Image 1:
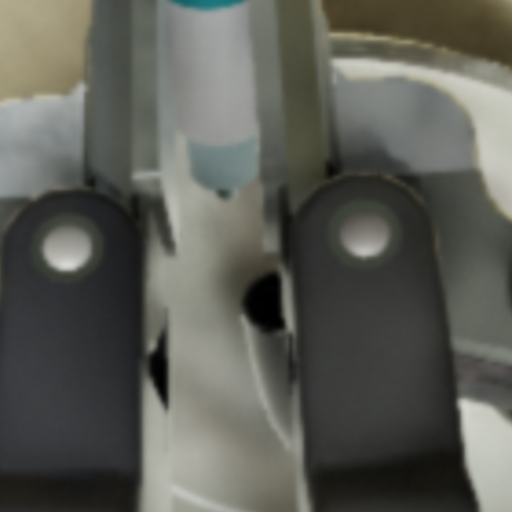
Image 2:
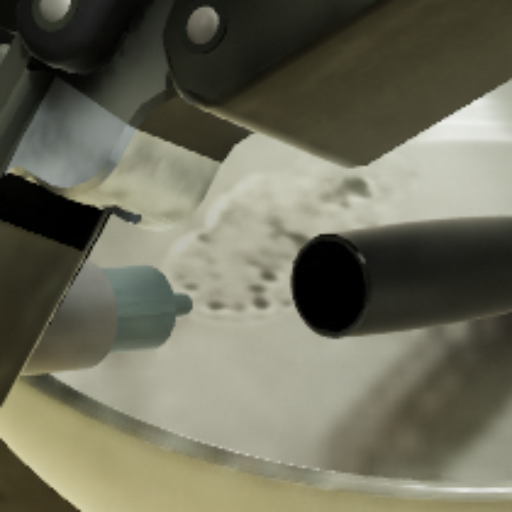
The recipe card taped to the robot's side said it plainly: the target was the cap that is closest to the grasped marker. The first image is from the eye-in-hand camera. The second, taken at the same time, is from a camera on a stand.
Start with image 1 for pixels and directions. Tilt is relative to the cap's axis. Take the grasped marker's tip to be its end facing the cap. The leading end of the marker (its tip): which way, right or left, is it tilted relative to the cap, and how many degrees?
Left, 5°

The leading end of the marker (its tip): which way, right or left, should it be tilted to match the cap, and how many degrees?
Right, 5°

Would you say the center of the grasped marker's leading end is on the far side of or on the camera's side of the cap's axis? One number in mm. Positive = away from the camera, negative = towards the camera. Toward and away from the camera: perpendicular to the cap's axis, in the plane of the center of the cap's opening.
-2

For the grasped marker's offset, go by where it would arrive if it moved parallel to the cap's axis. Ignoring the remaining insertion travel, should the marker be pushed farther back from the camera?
Yes.

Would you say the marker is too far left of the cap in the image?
Yes

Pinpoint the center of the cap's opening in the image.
[280, 300]

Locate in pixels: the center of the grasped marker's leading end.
[226, 196]

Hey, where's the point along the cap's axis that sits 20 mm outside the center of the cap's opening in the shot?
[266, 223]

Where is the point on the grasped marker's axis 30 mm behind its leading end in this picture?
[213, 28]

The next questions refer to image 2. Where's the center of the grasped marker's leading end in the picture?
[189, 303]

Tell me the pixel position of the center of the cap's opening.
[329, 286]

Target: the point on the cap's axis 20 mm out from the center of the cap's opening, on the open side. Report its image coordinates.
[215, 301]

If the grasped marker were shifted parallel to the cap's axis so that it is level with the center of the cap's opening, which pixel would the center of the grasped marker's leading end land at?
[364, 281]

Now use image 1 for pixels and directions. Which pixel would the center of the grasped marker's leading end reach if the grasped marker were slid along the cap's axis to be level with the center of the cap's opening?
[252, 318]
